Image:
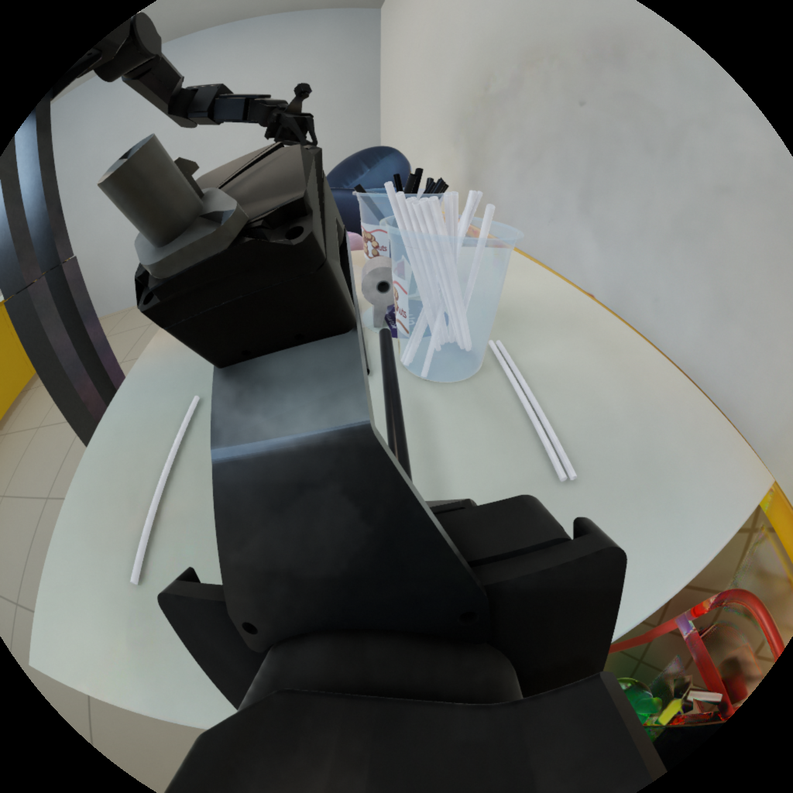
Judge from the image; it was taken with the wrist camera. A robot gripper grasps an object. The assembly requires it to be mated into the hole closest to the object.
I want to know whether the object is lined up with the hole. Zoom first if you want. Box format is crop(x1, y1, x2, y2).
crop(320, 260, 420, 360)
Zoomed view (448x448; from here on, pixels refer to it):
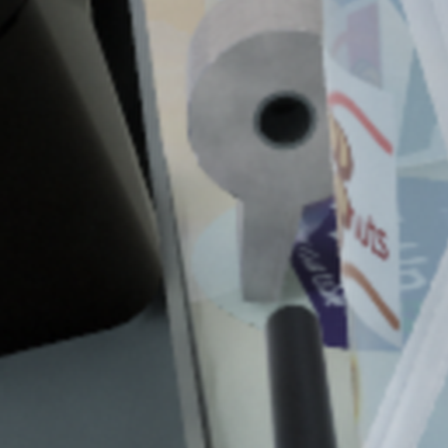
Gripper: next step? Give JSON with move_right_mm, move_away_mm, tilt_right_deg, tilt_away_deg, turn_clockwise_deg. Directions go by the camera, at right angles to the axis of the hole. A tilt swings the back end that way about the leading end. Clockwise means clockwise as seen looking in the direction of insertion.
{"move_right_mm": 5.9, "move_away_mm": 0.0, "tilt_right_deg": 1, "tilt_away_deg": 0, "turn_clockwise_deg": 0}
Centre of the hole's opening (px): [285, 120]
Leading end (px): [292, 329]
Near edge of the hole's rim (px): [281, 96]
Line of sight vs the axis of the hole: 22 deg
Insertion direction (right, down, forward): [-0.10, -0.65, 0.75]
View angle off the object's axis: 30 deg
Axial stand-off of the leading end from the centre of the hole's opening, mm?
Unclear at this size: about 79 to 119 mm. A closer look would help.
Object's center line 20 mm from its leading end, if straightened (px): [299, 382]
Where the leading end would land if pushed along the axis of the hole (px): [263, 124]
